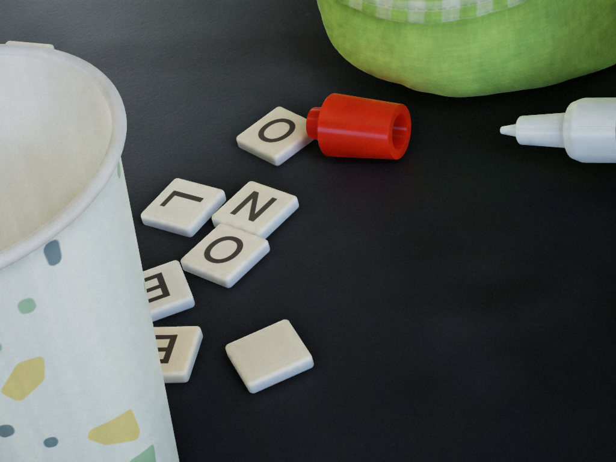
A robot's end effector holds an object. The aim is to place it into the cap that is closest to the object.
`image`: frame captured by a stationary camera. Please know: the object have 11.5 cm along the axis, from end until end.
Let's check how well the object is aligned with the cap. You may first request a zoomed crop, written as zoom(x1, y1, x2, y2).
zoom(286, 0, 616, 330)
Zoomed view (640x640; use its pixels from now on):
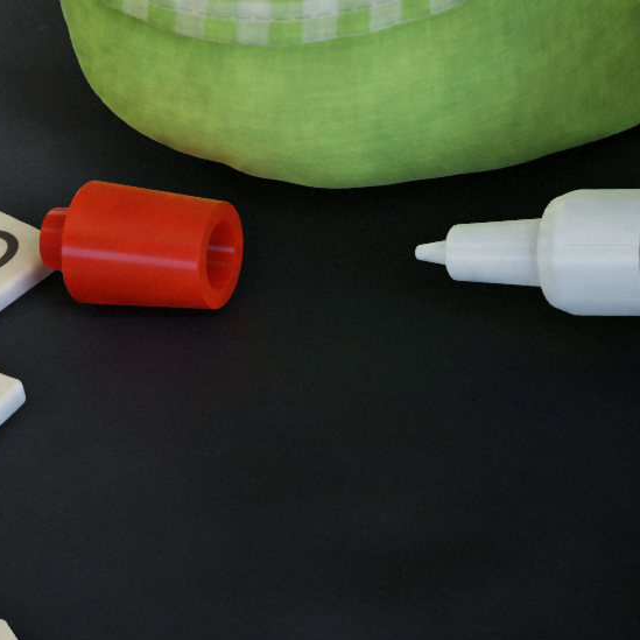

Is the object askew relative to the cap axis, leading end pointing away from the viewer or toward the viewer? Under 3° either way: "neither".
Away

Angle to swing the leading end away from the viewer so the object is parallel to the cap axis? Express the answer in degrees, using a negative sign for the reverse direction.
-4

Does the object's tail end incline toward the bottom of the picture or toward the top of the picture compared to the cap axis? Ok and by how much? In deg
Up, 5°

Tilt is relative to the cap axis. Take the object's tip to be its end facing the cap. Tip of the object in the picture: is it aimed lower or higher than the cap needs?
lower
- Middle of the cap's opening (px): (221, 255)
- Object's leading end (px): (417, 252)
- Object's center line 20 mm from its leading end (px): (544, 252)
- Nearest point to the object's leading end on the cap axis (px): (414, 275)
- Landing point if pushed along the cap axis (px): (224, 233)
